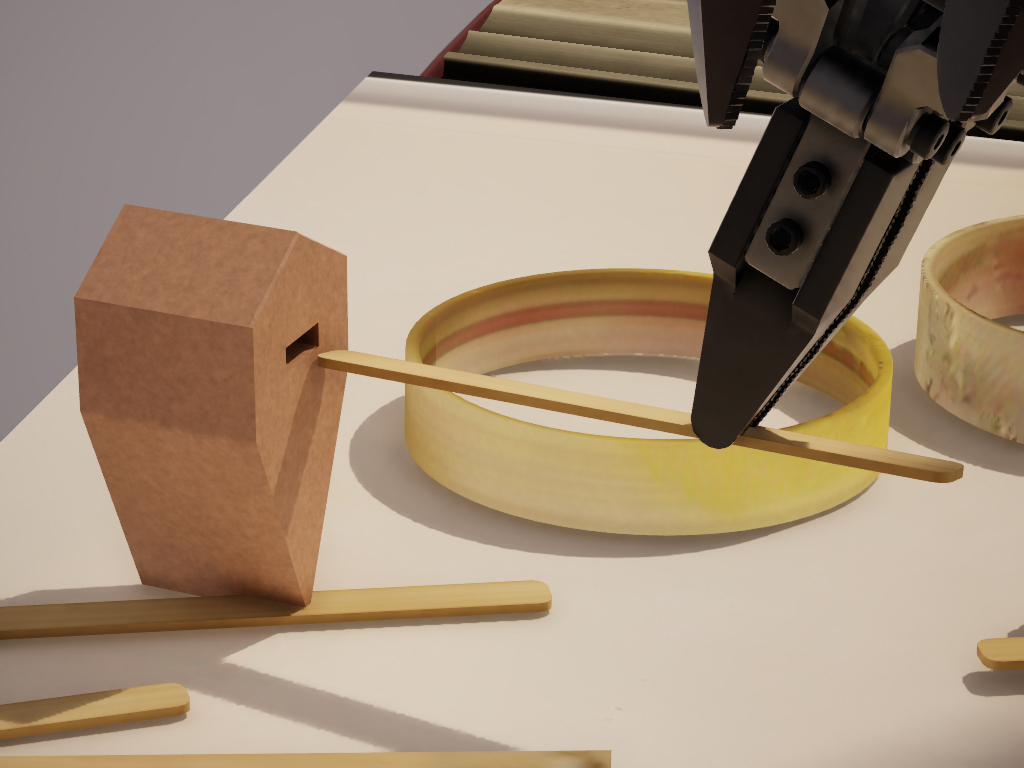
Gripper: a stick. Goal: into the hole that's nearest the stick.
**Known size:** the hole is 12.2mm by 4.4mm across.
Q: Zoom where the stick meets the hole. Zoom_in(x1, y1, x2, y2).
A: zoom_in(250, 250, 490, 490)
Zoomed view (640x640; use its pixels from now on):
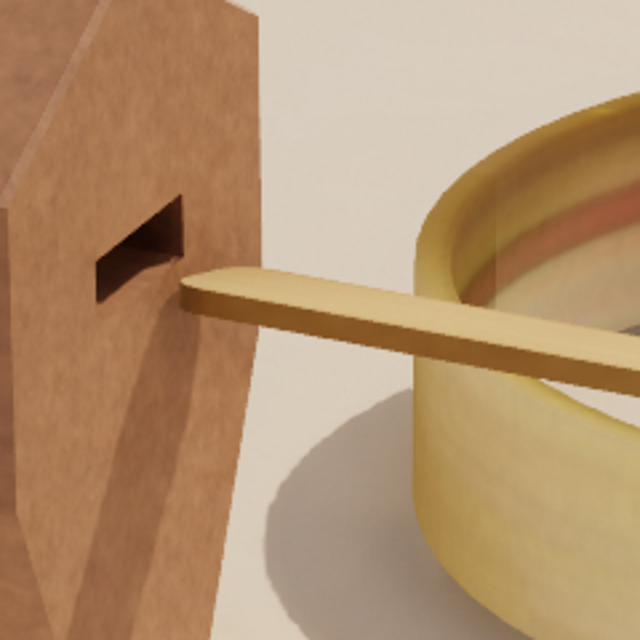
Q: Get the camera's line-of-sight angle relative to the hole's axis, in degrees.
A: 65
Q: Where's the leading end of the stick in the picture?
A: [202, 285]
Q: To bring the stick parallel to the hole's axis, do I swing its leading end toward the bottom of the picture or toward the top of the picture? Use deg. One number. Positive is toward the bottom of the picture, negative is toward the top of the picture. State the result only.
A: 1
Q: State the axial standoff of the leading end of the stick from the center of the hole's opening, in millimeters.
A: 0.8
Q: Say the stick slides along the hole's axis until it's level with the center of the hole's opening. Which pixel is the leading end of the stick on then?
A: [191, 283]
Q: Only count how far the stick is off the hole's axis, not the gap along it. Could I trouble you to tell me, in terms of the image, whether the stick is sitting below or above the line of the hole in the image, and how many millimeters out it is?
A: Below, 0.9 mm
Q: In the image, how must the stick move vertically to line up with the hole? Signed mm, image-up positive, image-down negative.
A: +0.9 mm
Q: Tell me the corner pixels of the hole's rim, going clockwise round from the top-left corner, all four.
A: [95, 261], [182, 192], [183, 257], [96, 327]
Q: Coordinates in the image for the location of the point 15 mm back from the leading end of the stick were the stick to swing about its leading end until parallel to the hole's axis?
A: [419, 323]
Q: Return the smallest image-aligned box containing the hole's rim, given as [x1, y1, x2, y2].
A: [95, 192, 183, 327]
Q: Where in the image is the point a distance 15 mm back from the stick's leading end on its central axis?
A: [407, 323]
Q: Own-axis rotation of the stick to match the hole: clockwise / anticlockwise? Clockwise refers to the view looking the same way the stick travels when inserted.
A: anticlockwise
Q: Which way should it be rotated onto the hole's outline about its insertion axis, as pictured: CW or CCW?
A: CCW
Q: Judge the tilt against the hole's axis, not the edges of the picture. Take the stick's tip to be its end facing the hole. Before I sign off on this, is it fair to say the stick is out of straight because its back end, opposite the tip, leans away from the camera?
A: No
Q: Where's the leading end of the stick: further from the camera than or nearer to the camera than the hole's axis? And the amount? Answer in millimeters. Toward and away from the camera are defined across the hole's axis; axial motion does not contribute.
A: 8.3 mm further
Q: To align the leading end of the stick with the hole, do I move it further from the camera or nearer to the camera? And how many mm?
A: 8.3 mm nearer
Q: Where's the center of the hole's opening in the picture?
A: [140, 259]
